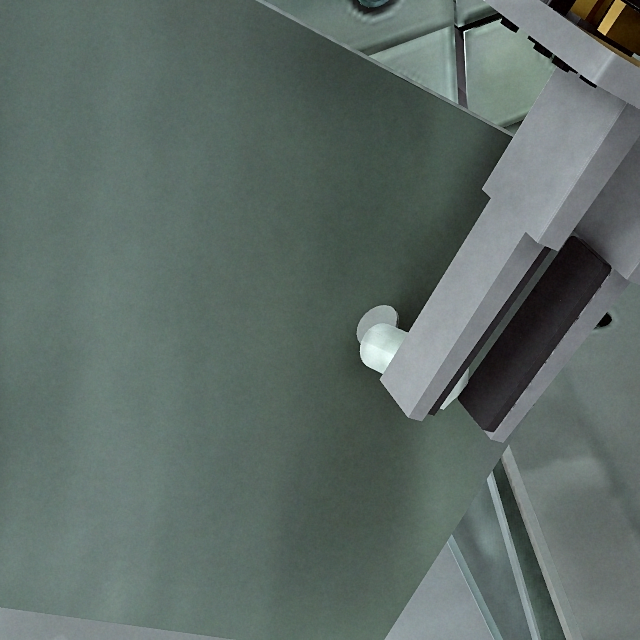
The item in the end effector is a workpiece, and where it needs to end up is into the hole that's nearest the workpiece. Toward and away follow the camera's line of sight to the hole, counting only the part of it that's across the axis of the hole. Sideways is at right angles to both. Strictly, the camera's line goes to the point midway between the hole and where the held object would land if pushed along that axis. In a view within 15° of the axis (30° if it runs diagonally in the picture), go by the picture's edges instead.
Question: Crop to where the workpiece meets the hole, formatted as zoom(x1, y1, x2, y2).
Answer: zoom(310, 270, 440, 400)
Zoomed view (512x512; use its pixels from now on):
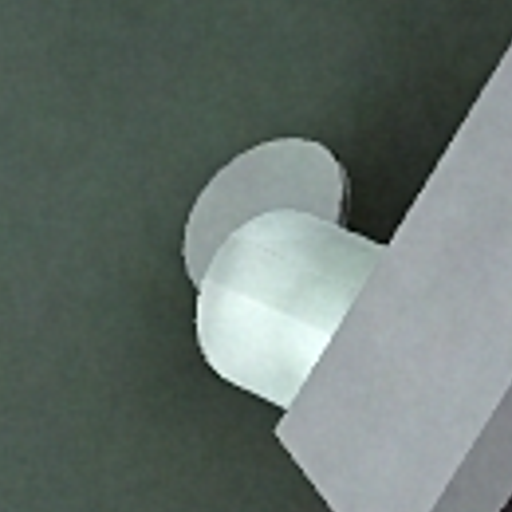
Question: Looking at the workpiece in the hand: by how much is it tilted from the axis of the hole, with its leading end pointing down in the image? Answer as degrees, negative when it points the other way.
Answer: +13
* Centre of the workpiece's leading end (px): (264, 296)
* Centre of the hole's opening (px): (266, 222)
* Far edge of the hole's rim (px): (316, 271)
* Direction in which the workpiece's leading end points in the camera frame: [-0.56, -0.25, 0.79]
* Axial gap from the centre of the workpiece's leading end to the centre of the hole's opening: 2.1 mm
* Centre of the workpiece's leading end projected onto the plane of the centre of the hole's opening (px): (247, 278)
